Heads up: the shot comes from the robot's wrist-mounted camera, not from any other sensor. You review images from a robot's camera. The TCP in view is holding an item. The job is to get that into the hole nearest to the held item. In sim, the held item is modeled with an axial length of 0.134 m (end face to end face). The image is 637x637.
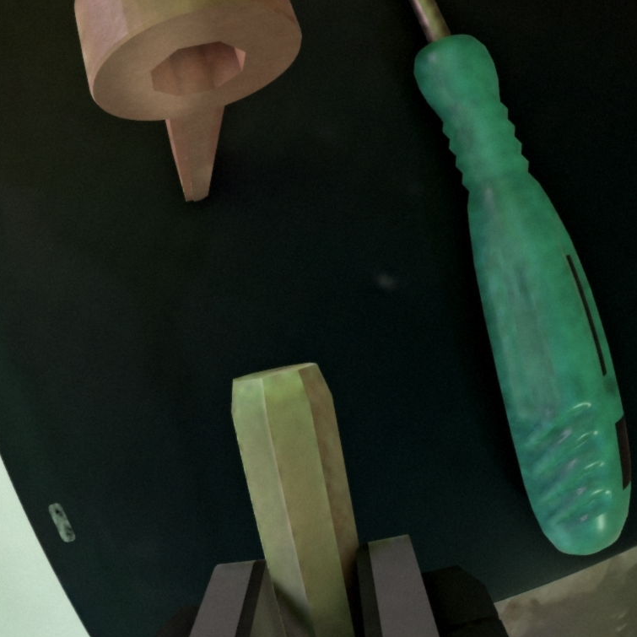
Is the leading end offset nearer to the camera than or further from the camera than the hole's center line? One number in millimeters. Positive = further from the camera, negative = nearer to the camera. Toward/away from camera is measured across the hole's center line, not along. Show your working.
Leading end at (273,371), hole at (198,70)
Gap along the axis ≈ 39.6 mm
Pushed straight in, it lands at (181,61)
Its miss has a component of 13.0 px nearer to the camera
Scale that way ≈ 3.68 px/mm
Offset = 13.0 / 3.68 = 3.5 mm
Final answer: -3.5

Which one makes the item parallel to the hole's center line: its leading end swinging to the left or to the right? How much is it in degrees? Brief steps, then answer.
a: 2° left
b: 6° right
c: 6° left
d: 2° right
Leading end at (273,371)
30 mm back along its center line: (324,604)
If it were straight, that would be at (346,596)
The difference has a component of 23.5 px to the left
At about 7.95 px/mm, that's 23.5 / 7.95 = 3.0 mm
Its rear end leans asin(3.0 / 30) = 6° that way, so its leading end points to the right
Final answer: c

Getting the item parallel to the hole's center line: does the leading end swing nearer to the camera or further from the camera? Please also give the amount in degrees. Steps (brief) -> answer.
Leading end at (273,371)
30 mm back along its center line: (324,604)
If it were straight, that would be at (346,596)
The difference has a component of 1.7 px nearer to the camera
At about 3.9 px/mm, that's 1.7 / 3.9 = 0.4 mm
Its rear end leans asin(0.4 / 30) = 1° that way, so its leading end points further from the camera
Final answer: 1° nearer
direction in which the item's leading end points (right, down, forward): [-0.20, -0.98, -0.04]
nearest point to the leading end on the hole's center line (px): (287,364)
